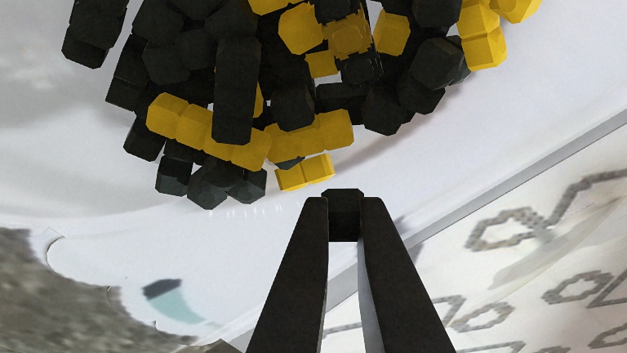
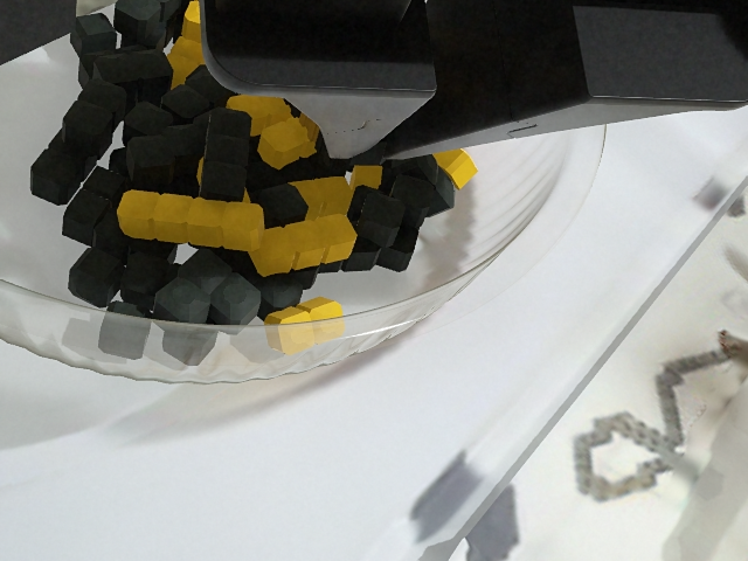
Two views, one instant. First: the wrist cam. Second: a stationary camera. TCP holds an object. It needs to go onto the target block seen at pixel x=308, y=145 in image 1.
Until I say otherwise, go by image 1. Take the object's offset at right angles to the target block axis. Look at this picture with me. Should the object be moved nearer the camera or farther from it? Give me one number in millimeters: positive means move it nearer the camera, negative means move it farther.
-2 mm
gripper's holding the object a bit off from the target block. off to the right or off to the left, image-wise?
to the right
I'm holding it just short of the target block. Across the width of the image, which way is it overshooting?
To the right.
